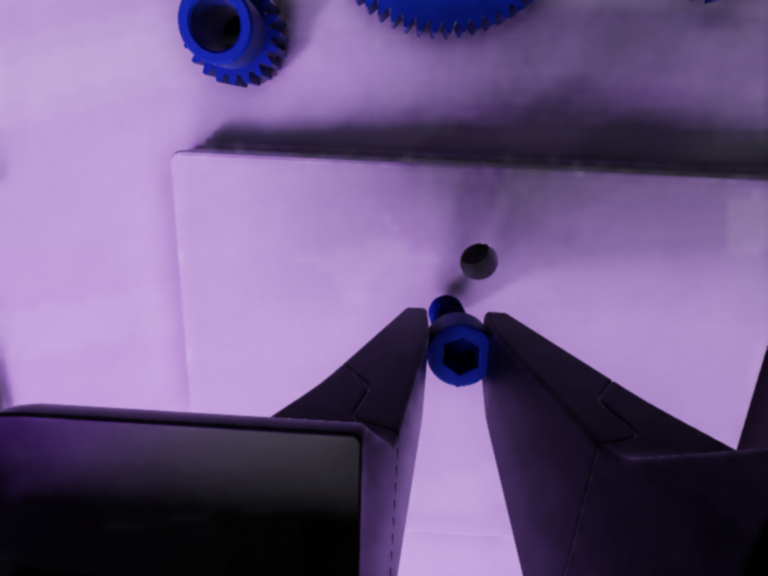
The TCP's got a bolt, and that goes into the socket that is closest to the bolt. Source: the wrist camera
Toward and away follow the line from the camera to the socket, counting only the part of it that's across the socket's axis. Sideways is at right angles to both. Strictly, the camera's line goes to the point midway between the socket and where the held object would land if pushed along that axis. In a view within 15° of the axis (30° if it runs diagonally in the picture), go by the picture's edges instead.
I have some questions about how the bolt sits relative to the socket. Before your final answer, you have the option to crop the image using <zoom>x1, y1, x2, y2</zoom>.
<zoom>320, 190, 530, 400</zoom>
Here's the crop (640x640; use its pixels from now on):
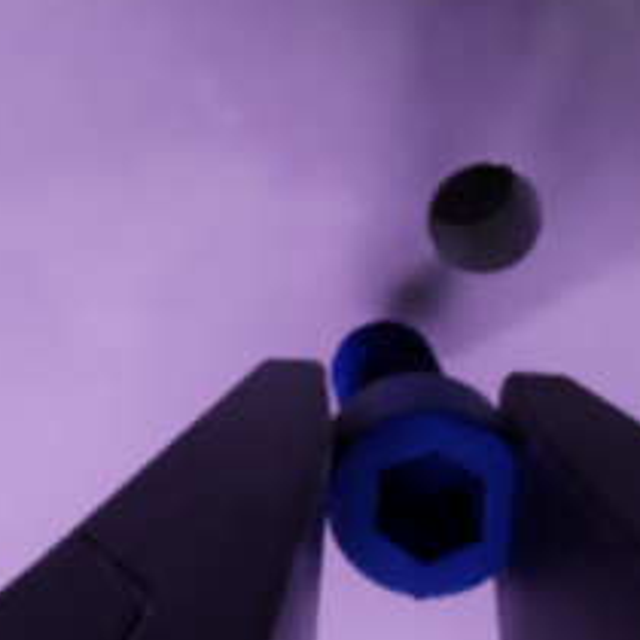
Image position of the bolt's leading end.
(382, 368)
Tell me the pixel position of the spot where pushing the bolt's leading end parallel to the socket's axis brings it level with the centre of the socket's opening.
(377, 346)
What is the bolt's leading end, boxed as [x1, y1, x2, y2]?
[330, 318, 435, 418]
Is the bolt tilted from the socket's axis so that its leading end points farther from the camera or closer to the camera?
Farther
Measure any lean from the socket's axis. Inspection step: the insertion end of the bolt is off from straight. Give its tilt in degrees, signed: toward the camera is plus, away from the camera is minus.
-3.1°
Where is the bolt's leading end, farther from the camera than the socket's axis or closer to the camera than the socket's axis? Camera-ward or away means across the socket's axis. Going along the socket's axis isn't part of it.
Farther
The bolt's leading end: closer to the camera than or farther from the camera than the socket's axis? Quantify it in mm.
Farther, 7.3 mm
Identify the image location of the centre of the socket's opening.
(485, 218)
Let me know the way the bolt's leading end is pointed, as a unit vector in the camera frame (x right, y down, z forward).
[0.05, -0.26, 0.96]
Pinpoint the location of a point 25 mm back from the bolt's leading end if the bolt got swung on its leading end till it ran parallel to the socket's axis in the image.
(413, 504)
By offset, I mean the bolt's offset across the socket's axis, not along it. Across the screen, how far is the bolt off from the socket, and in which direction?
11.6 mm to the left
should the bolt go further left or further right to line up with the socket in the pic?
further right
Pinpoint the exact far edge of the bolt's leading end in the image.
(400, 415)
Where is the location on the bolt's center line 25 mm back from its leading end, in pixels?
(407, 486)
